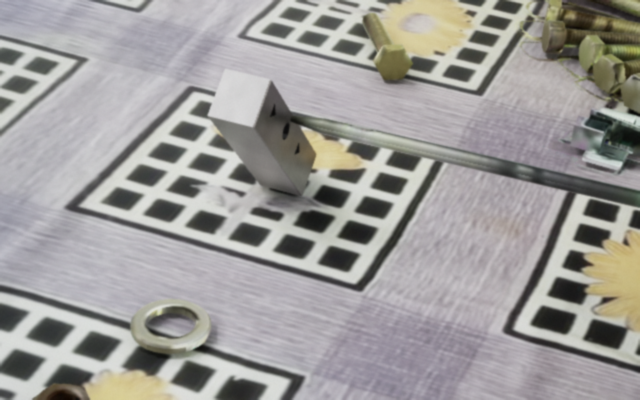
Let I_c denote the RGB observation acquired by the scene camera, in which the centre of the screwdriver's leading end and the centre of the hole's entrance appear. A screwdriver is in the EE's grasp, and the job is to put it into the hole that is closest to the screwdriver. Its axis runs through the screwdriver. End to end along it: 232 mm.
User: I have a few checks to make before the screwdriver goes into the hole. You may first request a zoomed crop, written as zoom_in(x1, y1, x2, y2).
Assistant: zoom_in(260, 80, 360, 180)
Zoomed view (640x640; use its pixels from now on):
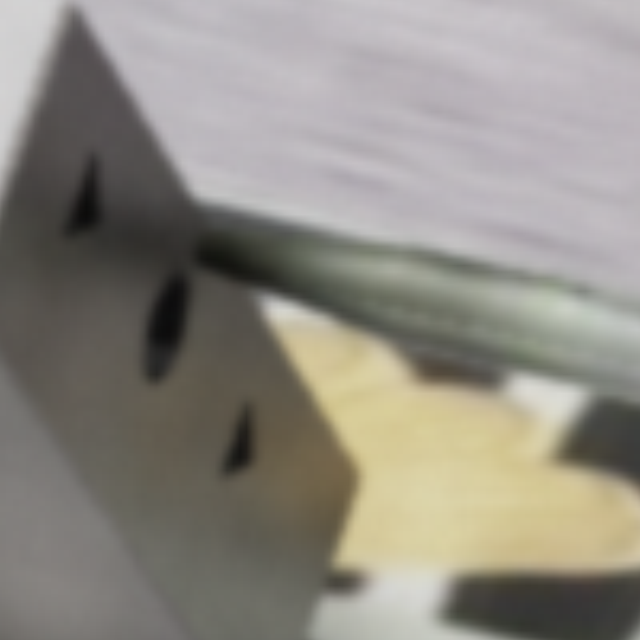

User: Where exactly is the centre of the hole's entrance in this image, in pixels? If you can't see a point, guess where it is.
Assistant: (166, 327)

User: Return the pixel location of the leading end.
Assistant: (203, 247)

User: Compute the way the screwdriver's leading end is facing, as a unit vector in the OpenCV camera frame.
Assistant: [-0.89, -0.23, 0.40]

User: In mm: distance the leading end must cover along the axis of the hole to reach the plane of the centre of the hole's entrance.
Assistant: 0.7 mm

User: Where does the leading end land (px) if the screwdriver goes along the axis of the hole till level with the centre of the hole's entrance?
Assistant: (193, 245)

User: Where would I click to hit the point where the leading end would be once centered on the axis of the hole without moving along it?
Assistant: (176, 330)

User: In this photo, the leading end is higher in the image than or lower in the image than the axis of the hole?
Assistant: Higher

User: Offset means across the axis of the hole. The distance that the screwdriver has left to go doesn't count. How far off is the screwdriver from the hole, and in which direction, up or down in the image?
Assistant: 5.4 mm up

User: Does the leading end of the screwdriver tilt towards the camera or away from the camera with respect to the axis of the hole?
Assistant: Away

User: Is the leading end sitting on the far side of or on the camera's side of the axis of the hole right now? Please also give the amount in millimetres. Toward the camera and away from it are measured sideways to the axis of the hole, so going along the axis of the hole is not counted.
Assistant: Far side, 1.2 mm
